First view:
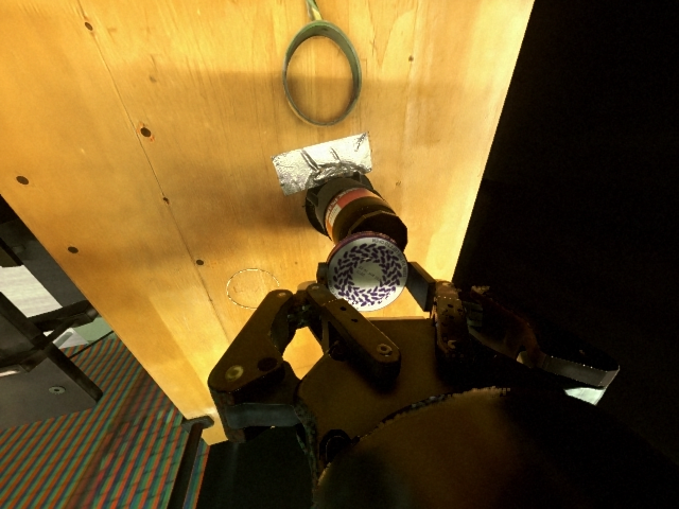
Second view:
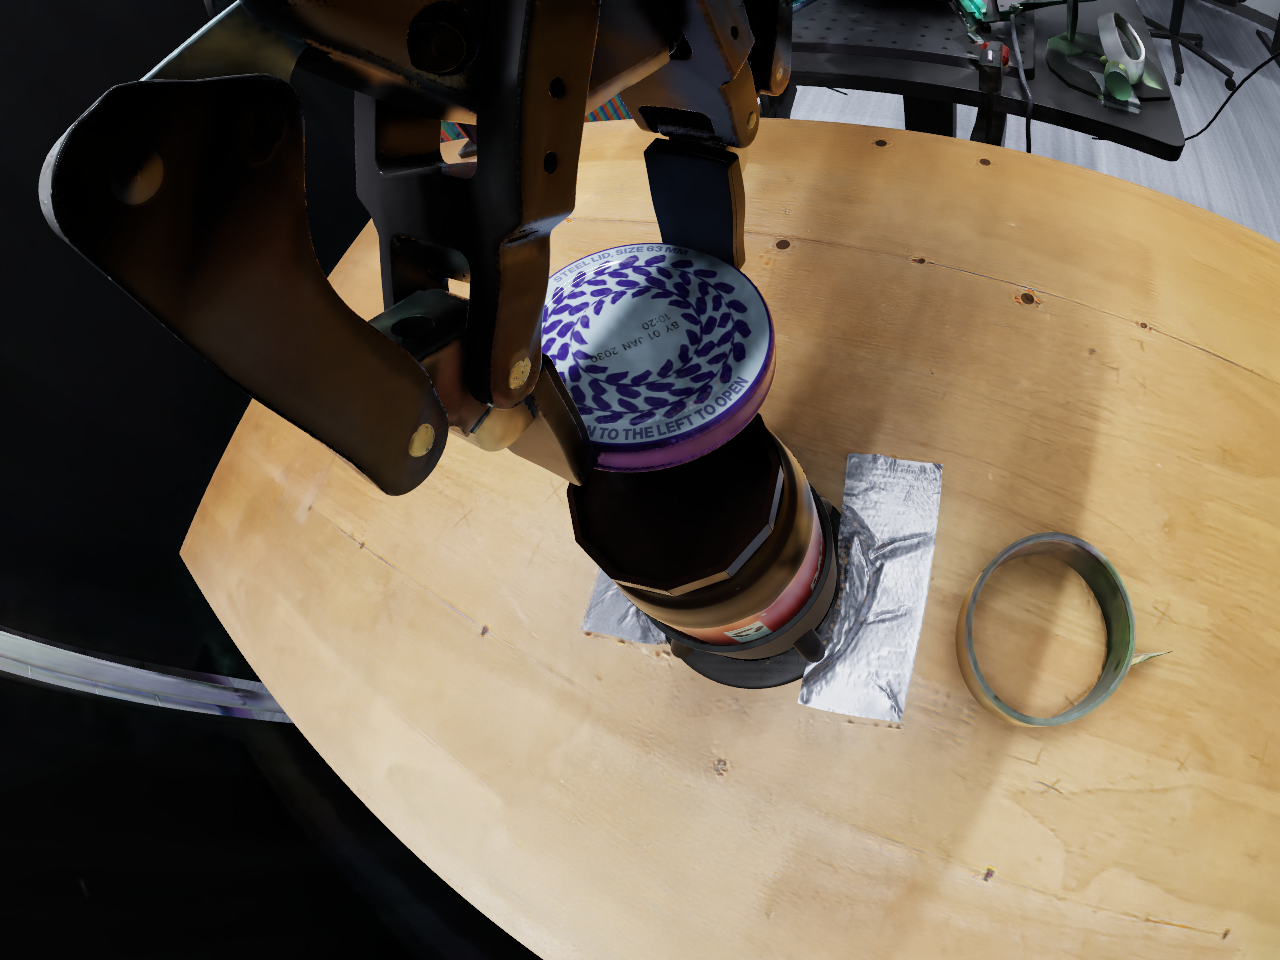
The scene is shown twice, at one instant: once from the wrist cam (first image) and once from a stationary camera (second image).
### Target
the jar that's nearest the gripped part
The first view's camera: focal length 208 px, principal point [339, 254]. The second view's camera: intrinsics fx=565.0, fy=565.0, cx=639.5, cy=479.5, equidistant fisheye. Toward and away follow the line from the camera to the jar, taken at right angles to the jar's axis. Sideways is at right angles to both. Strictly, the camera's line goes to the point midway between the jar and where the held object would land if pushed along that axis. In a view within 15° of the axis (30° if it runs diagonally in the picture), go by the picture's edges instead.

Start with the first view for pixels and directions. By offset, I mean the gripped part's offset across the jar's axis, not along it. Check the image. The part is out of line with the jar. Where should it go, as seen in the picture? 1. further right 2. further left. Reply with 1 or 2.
1
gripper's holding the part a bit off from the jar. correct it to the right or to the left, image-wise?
to the right
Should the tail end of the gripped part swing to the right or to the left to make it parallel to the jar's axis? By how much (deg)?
right, 2°
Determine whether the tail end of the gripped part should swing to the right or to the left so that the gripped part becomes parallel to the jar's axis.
right
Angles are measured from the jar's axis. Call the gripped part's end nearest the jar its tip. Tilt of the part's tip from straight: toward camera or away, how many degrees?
Away, 14°
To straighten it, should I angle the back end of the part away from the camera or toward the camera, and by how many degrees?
Away from the camera, 14 degrees
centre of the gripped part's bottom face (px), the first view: [365, 271]
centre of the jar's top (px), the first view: [378, 244]
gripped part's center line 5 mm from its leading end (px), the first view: [366, 274]
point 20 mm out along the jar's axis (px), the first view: [387, 255]
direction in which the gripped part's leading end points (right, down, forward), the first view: [-0.07, -0.33, 0.94]
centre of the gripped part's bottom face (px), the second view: [640, 353]
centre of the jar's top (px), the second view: [667, 478]
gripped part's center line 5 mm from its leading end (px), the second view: [637, 340]
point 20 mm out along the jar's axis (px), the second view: [640, 447]
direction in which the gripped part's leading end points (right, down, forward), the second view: [0.13, 0.45, 0.88]
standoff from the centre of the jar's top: 26 mm
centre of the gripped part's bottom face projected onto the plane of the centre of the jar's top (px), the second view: [672, 403]
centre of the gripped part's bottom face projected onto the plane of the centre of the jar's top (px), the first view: [355, 256]
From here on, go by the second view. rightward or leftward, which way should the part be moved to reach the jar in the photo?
leftward
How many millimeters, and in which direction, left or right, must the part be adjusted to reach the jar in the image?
13 mm, left
